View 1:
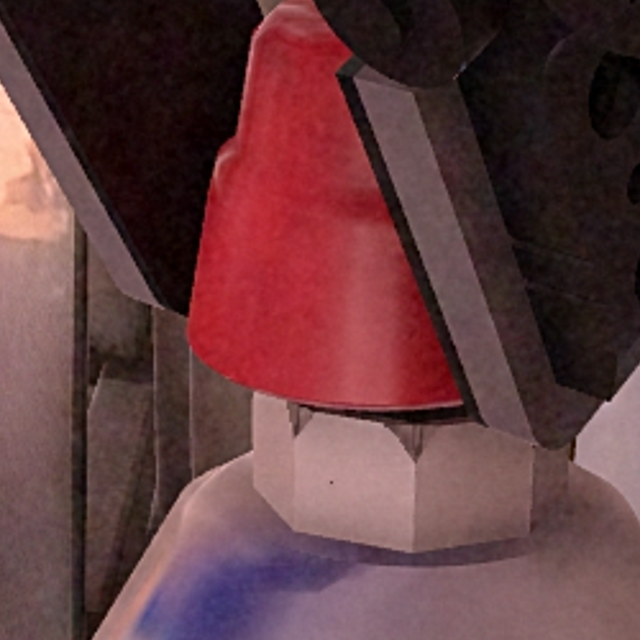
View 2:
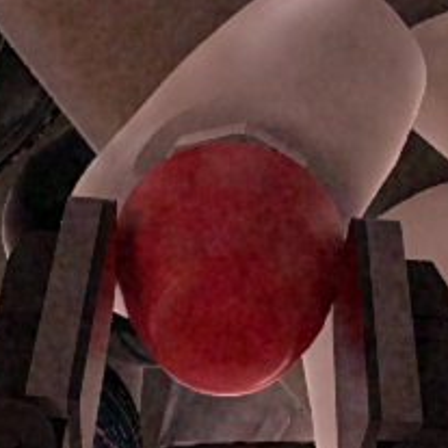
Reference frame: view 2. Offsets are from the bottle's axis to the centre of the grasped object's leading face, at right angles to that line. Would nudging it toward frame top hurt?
No
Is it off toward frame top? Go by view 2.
No
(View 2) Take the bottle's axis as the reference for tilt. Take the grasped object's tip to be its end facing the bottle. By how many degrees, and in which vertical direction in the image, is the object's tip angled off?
5° up
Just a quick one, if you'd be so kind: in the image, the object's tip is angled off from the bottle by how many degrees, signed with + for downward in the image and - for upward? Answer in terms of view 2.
-5°
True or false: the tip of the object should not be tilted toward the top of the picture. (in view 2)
True
